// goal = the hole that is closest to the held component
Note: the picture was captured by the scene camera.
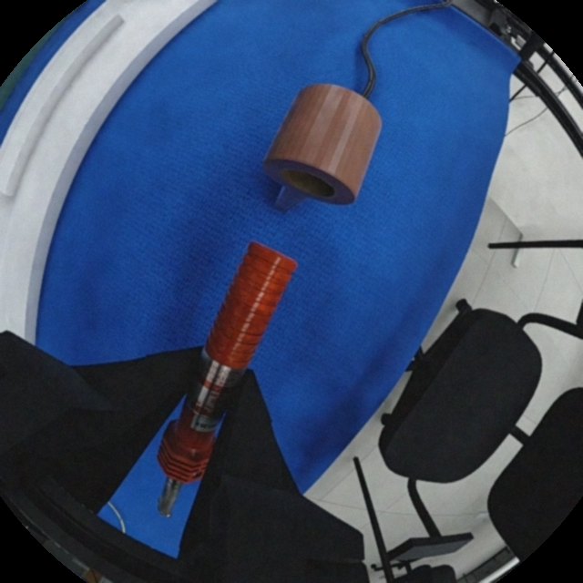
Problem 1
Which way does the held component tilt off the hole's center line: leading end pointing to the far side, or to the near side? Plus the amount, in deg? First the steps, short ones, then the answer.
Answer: Leading end at x=274, y=250
50 mm back along its center line: x=217, y=376
If it were straight, that would be at x=226, y=384
The difference has a component of 3.5 px to the far side
At about 1.4 px/mm, that's 3.5 / 1.4 = 2.5 mm
Its back end leans asin(2.5 / 50) = 3° that way, so its leading end points to the near side
=> 3° to the near side
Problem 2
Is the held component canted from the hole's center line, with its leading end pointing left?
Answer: No
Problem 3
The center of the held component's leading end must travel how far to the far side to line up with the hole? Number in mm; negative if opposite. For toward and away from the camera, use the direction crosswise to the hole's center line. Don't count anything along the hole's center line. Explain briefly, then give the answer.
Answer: Leading end at x=274, y=250, hole at x=307, y=184
Gap along the axis ≈ 24.2 mm
Pushed straight in, it lands at x=302, y=182
Its miss has a component of 0.2 px to the far side
Scale that way ≈ 0.94 px/mm
Offset = 0.2 / 0.94 = 0.2 mm
=> -0.2
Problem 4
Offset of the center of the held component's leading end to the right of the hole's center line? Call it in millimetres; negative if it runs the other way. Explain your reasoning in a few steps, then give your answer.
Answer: Leading end at x=274, y=250, hole at x=307, y=184
Gap along the axis ≈ 24.2 mm
Pushed straight in, it lands at x=302, y=182
Its miss has a component of 5.8 px left
Scale that way ≈ 3.11 px/mm
Offset = 5.8 / 3.11 = 1.9 mm
=> -1.9
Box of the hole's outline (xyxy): [281, 170, 335, 196]
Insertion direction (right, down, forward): [0.36, -0.93, -0.11]
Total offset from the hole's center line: 1.9 mm
